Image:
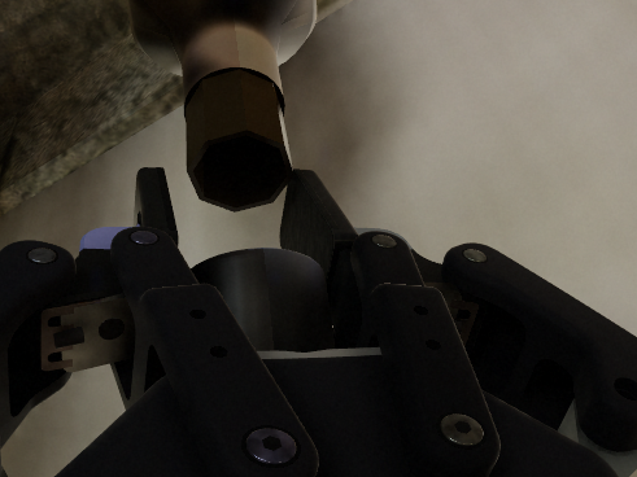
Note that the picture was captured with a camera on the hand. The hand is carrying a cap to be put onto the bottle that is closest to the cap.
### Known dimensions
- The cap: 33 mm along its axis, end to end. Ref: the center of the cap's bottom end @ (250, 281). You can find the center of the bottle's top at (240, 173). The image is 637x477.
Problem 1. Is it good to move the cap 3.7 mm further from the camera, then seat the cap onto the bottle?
No. That move goes the wrong way. Swing the cap's rear end 13° nearer to the camera, pivoting on its leading end. Shift the cap 3.7 mm nearer to the camera. Then push it straight on.
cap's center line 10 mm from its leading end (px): (254, 324)
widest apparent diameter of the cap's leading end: 147 px
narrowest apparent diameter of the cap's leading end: 66 px
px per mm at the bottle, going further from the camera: 3.2
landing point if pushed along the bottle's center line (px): (242, 185)
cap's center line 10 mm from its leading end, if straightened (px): (253, 319)
